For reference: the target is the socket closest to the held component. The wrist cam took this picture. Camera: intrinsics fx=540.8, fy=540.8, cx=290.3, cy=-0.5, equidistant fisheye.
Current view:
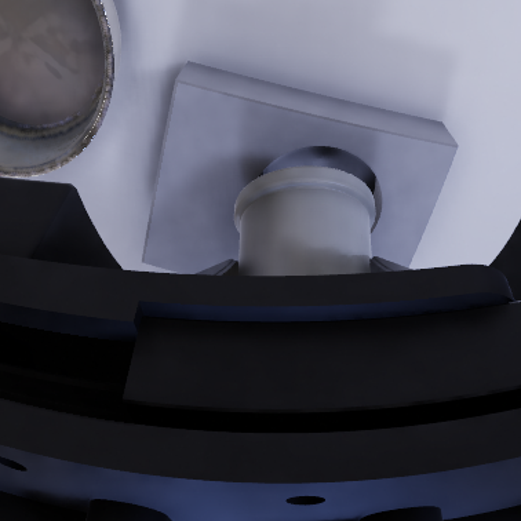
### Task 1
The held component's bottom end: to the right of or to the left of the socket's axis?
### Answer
Left

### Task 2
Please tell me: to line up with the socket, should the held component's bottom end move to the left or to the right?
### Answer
Right

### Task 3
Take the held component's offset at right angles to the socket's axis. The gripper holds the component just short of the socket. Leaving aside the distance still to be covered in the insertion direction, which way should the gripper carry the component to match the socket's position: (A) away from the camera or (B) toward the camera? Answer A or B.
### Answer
A

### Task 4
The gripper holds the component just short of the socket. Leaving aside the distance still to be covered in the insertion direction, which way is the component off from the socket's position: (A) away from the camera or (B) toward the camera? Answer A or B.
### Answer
B

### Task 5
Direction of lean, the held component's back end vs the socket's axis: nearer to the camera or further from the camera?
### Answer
Further

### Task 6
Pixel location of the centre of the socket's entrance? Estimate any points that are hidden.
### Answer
[316, 207]

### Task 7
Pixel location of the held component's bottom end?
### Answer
[304, 207]

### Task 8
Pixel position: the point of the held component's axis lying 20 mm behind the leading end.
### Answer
[305, 261]

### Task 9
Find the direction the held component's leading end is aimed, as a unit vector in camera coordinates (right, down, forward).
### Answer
[-0.01, -0.57, 0.82]

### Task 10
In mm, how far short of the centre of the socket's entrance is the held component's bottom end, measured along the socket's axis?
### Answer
12.4 mm

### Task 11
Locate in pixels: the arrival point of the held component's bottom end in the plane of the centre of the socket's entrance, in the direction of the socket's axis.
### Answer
[303, 189]

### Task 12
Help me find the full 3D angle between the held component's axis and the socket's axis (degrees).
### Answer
25.3°
